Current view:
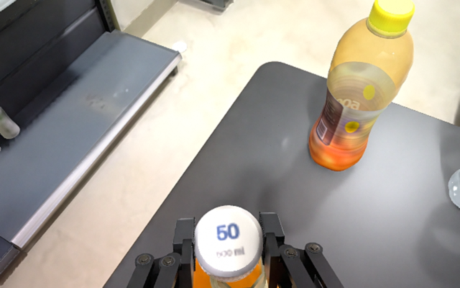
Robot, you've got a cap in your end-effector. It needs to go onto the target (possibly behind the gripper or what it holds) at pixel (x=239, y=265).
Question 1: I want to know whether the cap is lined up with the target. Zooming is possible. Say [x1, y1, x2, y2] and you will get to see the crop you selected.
[160, 168, 280, 288]
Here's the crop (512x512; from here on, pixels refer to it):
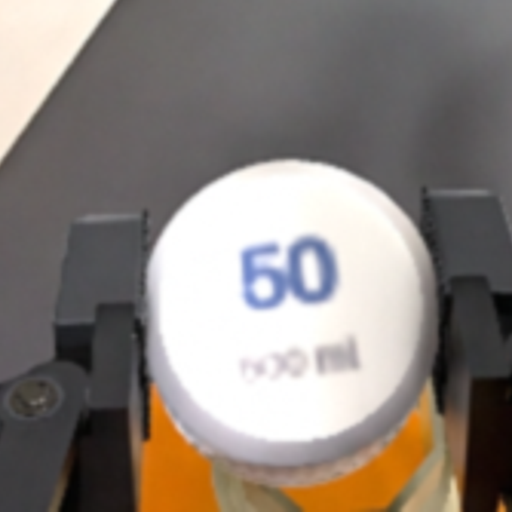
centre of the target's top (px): [339, 416]
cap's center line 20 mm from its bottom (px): [290, 304]
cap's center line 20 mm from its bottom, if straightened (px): [285, 280]

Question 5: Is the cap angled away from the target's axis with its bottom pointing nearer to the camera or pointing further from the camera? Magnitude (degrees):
further, 7°
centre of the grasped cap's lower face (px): [290, 339]
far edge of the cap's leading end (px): [287, 203]
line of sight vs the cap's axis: 10°
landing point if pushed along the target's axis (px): [292, 369]

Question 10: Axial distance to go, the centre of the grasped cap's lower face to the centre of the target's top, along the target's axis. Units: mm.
Hard to tell from nearly end-on: probably 0 to 15 mm. A look from the side would settle it.

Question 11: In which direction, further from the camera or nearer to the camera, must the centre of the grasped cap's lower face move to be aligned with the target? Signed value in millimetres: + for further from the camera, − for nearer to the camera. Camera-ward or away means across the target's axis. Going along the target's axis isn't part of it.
-5.8

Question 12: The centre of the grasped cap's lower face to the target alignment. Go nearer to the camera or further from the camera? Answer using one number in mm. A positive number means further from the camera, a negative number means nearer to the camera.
-5.8
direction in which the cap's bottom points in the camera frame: [-0.01, 0.44, 0.90]
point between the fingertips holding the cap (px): [285, 247]
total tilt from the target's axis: 7°
